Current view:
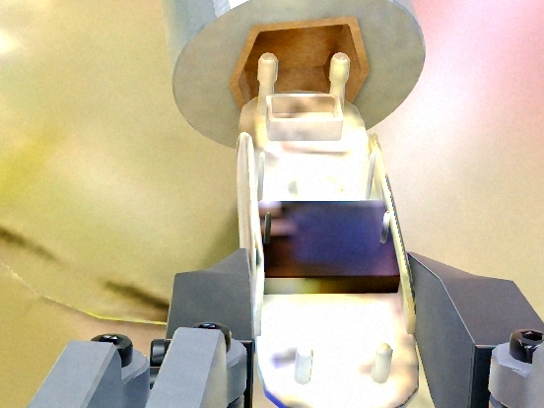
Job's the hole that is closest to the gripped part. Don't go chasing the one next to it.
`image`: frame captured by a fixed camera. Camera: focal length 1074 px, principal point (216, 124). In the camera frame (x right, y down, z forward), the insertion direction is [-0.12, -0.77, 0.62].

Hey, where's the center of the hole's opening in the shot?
(299, 77)

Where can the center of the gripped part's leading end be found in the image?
(296, 92)

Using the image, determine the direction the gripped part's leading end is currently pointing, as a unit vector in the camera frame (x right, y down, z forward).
[-0.03, -0.61, 0.79]

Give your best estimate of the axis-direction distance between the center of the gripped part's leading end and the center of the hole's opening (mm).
3.5

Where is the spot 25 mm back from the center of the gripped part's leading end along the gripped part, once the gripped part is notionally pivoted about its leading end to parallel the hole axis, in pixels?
(315, 178)

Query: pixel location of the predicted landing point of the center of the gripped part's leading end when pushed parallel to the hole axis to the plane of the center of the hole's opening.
(294, 81)

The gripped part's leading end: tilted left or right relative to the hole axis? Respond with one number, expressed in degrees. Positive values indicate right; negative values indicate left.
2

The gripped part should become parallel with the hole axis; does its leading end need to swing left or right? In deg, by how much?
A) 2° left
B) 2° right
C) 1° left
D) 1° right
A

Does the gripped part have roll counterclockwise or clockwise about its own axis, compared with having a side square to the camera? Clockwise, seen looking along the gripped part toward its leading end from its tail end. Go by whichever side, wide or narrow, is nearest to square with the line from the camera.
clockwise

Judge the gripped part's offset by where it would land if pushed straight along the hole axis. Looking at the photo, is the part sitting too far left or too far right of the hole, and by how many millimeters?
Too far left, 1.5 mm

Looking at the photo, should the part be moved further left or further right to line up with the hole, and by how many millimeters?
Further right, 1.5 mm

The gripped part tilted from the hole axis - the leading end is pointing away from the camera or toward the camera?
away

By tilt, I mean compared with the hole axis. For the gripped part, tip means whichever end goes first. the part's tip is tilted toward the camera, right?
no

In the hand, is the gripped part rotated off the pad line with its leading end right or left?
left

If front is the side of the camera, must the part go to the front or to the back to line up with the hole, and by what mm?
To the front, 1.2 mm.

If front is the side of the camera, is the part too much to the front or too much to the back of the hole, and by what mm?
Too much to the back, 1.2 mm.
